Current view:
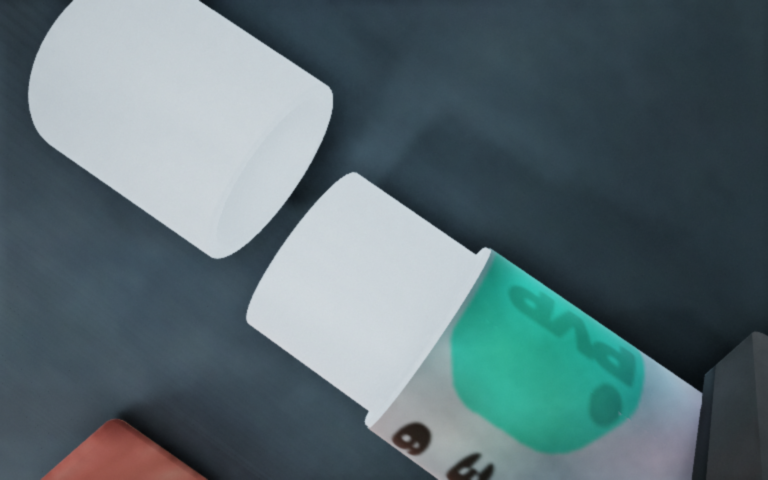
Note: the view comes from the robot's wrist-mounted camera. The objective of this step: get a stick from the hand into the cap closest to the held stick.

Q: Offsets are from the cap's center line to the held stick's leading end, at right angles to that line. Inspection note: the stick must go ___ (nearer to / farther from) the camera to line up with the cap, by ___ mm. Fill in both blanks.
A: Farther from, 1.9 mm
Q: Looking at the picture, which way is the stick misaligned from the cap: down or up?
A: Down
